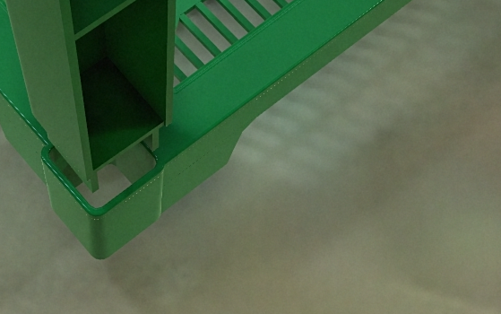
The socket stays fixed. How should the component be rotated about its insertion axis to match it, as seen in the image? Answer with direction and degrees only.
counterclockwise 2 degrees

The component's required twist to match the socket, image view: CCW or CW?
CCW
